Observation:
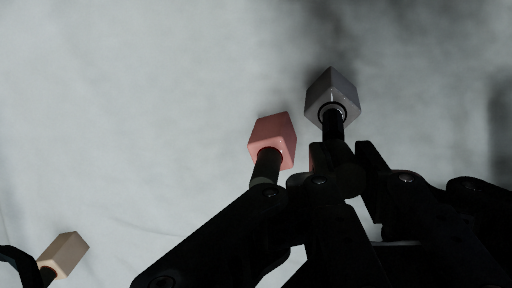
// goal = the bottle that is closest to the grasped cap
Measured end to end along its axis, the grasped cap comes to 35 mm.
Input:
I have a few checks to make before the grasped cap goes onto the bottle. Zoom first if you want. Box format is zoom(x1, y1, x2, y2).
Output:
zoom(280, 100, 390, 210)
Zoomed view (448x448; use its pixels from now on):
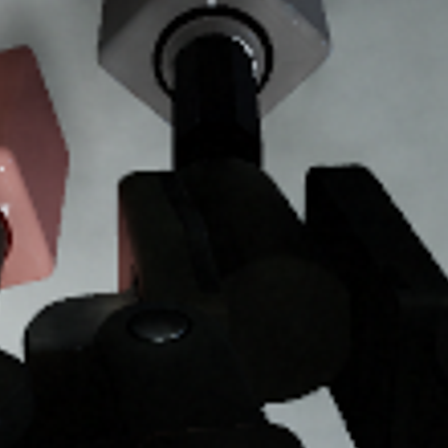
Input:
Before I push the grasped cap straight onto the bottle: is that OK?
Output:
Not yet. Swing the grasped cap's back end 9° left and 11° away from the camera, pivoting on its leading end. Then guide it straight on.
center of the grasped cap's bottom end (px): [218, 220]
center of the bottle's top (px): [217, 161]
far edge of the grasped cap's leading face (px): [223, 282]
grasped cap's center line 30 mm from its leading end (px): [267, 314]
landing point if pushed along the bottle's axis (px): [216, 160]
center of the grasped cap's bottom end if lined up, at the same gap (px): [220, 221]
